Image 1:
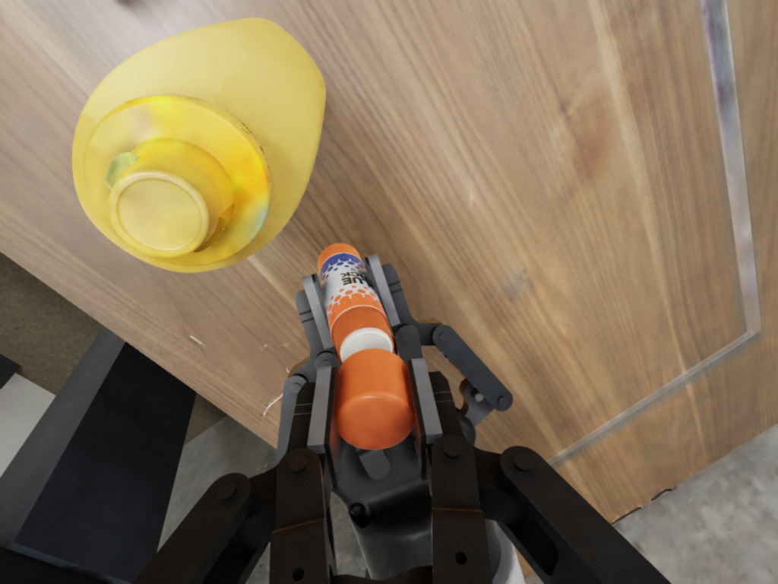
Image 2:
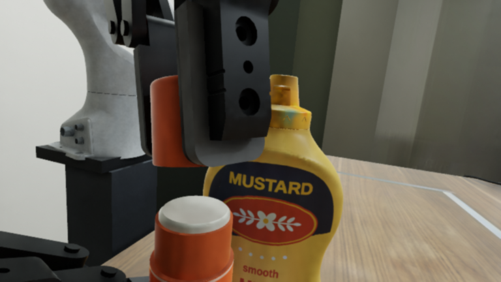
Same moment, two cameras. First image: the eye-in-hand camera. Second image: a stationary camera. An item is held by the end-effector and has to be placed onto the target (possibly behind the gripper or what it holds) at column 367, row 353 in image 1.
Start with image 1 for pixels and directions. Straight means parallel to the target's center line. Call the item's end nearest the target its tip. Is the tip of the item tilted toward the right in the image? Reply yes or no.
yes

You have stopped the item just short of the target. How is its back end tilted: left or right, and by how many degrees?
Left, 10°

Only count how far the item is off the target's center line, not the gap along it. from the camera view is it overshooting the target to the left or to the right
to the left

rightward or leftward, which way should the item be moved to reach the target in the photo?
rightward

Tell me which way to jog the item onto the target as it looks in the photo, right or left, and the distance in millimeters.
Right, 1 millimeter
